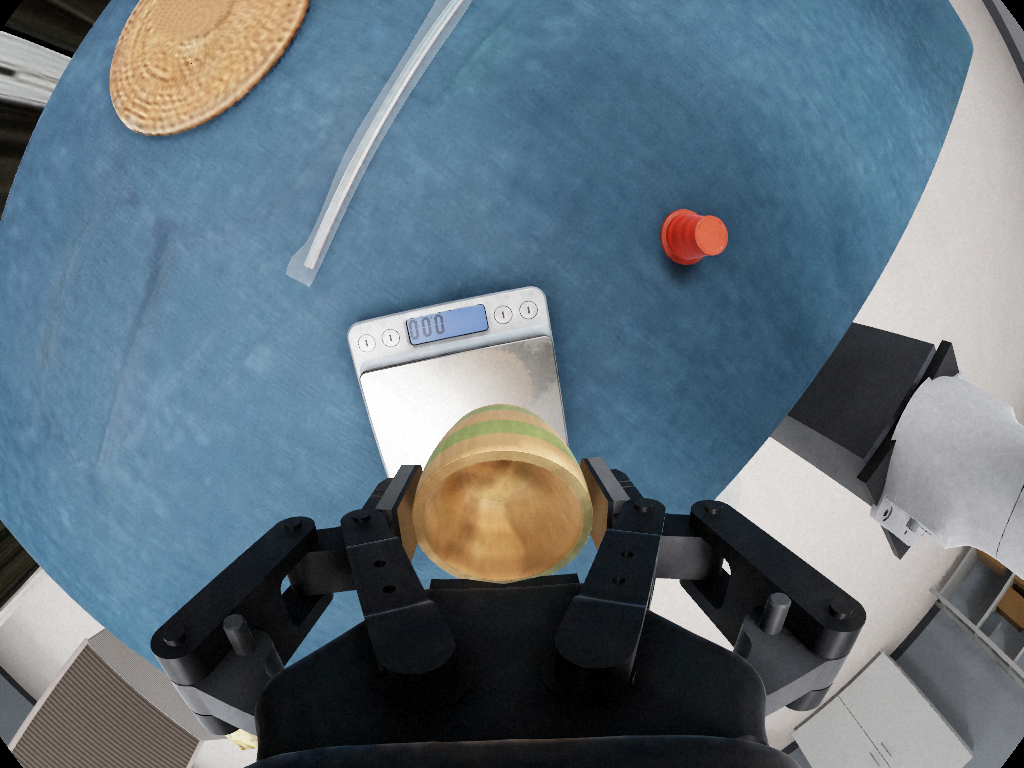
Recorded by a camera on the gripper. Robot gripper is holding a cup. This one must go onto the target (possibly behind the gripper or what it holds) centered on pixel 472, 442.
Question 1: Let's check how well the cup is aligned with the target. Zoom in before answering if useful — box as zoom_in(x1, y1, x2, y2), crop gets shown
zoom_in(310, 130, 750, 570)
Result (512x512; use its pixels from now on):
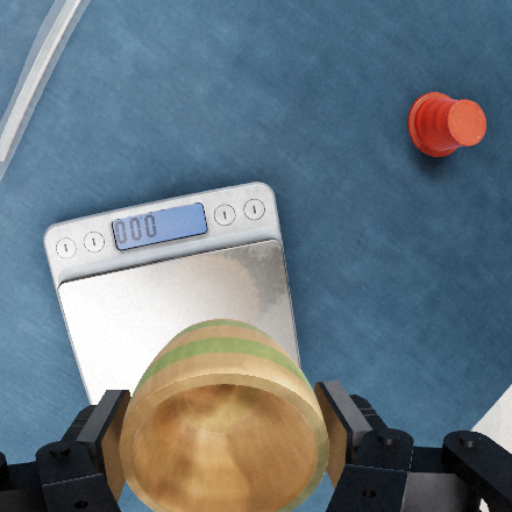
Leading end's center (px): (222, 378)
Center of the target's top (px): (189, 364)
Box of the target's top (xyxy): [54, 236, 309, 468]
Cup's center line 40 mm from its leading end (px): (224, 450)
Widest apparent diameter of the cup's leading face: 134 px
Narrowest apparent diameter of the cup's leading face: 114 px
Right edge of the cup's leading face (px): (289, 373)
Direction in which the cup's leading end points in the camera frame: [-0.04, -0.37, 0.93]
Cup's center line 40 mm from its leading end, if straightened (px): (233, 439)
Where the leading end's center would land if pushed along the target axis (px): (214, 333)

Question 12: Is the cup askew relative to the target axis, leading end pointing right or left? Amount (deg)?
Right, 4°

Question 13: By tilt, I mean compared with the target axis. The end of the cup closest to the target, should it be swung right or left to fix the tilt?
It should be swung left.

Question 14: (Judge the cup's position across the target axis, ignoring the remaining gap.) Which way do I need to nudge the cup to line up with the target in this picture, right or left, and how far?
Left, 12 mm

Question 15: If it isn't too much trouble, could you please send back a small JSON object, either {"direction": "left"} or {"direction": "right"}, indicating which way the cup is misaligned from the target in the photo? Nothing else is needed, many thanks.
{"direction": "right"}

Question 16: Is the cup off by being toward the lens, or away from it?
Toward the lens, 14 mm.

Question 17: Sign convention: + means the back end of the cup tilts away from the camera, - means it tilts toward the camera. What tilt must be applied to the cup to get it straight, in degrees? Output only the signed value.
-5

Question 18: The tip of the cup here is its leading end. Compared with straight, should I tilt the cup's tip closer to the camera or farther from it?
Farther from the camera.
